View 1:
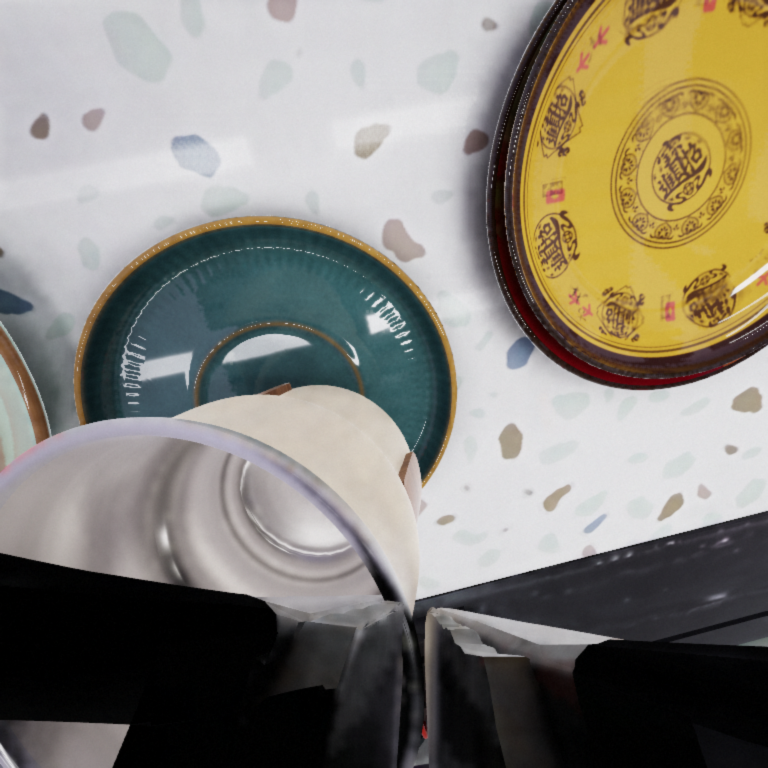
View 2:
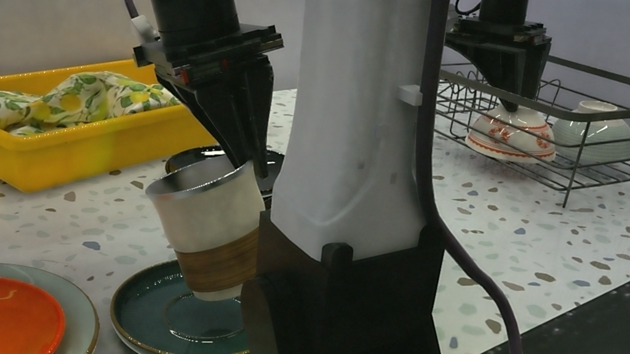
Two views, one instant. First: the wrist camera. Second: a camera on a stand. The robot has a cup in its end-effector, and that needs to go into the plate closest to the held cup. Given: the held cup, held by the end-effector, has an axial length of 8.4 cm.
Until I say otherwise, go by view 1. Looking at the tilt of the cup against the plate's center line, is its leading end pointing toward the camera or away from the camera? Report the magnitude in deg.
away, 12 deg
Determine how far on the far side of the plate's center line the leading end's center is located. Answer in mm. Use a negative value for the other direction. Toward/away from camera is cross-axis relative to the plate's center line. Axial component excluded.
10.9
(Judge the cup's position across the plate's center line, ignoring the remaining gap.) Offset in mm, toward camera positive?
-10.9 mm
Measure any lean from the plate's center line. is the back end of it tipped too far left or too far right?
left
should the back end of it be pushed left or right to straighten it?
right
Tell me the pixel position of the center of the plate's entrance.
[279, 414]
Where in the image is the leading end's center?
[323, 474]
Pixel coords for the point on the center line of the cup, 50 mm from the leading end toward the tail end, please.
[261, 551]
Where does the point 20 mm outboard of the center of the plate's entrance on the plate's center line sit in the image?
[273, 440]
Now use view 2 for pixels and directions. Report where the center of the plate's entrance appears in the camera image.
[208, 300]
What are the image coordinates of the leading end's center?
[236, 279]
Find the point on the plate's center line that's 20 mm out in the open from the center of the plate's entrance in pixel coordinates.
[209, 277]
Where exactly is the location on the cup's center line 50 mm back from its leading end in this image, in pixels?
[214, 216]
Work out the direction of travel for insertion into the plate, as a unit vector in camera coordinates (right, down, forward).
[-0.08, 0.93, 0.36]
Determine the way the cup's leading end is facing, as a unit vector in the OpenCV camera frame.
[0.28, 0.92, 0.26]
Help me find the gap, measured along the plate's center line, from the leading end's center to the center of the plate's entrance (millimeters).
22.4 mm
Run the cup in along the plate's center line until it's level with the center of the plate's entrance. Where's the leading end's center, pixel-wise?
[235, 305]
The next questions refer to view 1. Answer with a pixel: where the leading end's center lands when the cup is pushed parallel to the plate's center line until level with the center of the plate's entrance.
[323, 442]
